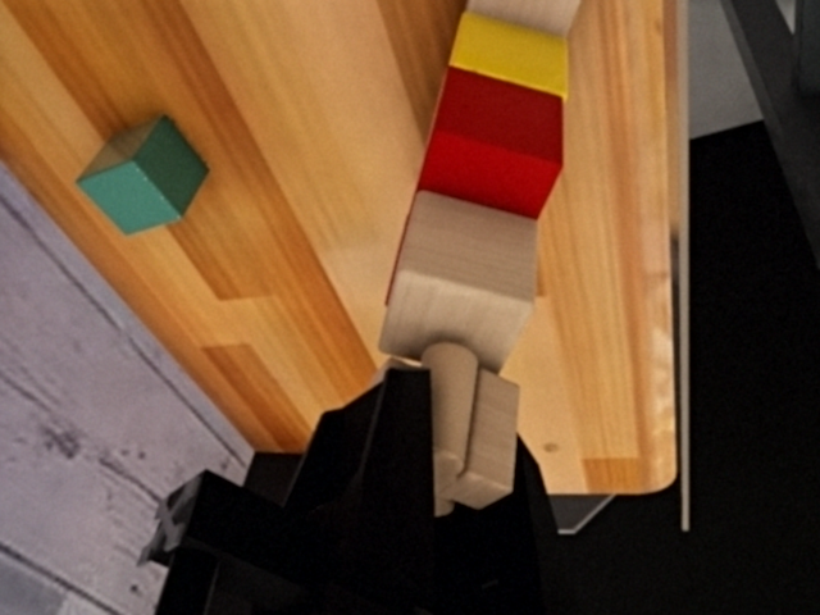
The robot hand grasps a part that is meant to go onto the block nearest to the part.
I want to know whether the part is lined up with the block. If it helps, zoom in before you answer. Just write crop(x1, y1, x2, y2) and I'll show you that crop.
crop(310, 220, 590, 500)
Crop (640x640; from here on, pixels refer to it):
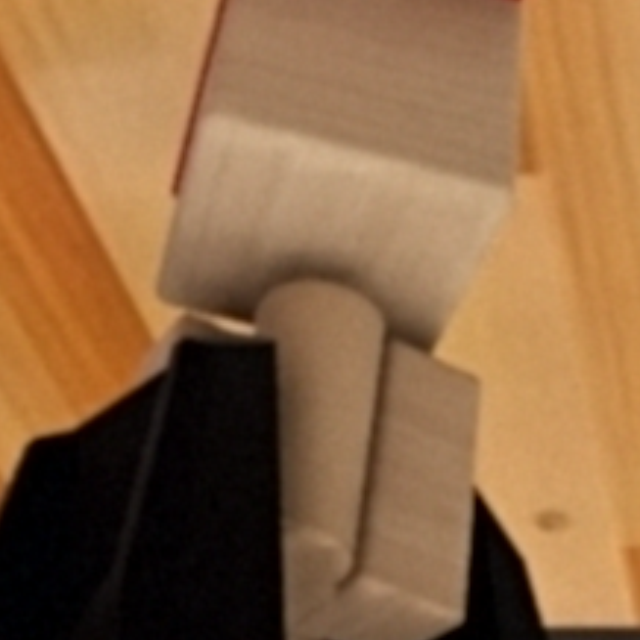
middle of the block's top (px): (322, 259)
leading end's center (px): (310, 366)
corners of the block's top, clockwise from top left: (201, 122), (519, 201), (425, 376), (151, 310)
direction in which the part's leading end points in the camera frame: [0.17, -0.75, 0.63]
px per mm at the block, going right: 10.5
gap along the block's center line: 0.0033 m
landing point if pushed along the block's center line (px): (313, 340)
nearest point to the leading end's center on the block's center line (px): (318, 286)
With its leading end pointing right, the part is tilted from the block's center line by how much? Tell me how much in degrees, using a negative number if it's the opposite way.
1
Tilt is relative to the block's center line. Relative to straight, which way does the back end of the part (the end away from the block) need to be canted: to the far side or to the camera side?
Camera side
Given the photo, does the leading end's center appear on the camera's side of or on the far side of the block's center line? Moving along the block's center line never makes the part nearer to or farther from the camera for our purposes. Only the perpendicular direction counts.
far side
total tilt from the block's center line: 2°
